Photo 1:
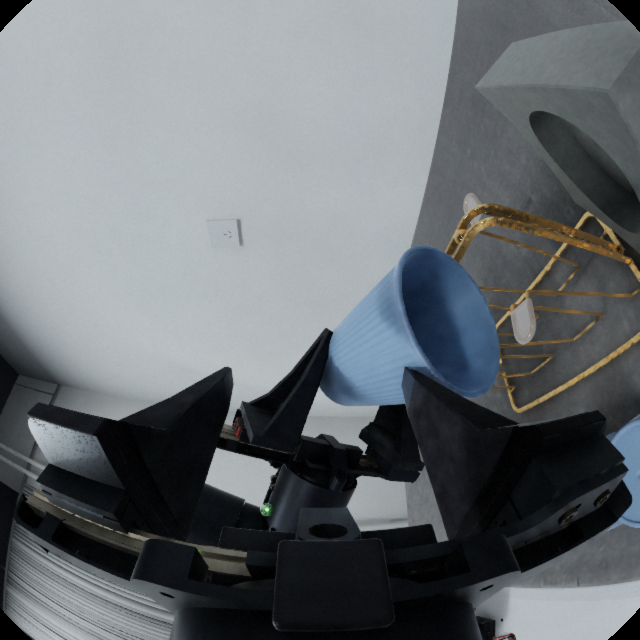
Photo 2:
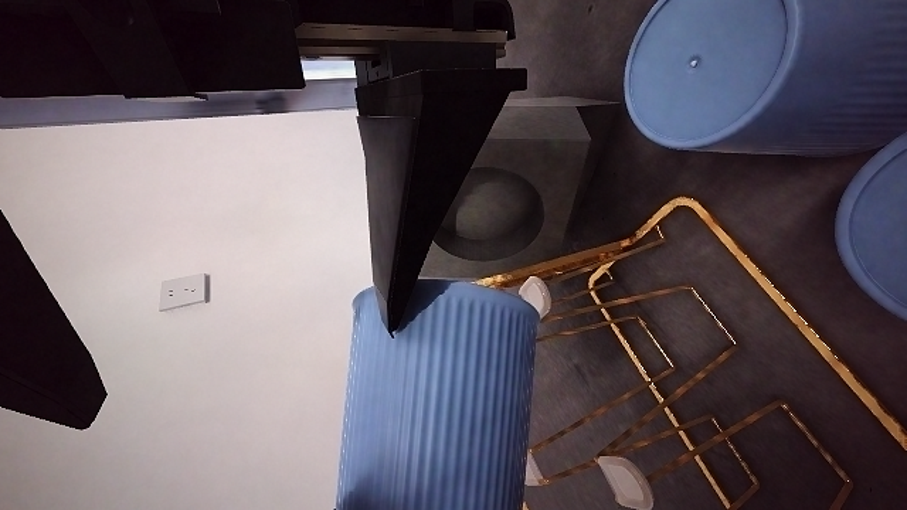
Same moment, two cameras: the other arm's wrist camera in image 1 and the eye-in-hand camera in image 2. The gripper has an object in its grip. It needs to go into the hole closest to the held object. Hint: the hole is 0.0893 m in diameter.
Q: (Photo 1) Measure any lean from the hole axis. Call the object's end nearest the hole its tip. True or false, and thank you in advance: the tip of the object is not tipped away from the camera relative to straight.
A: True
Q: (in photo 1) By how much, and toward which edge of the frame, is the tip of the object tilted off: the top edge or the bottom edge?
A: 11° toward the bottom edge
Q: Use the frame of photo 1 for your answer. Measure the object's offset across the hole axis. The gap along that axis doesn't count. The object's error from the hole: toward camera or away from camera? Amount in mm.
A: Toward camera, 37.6 mm.
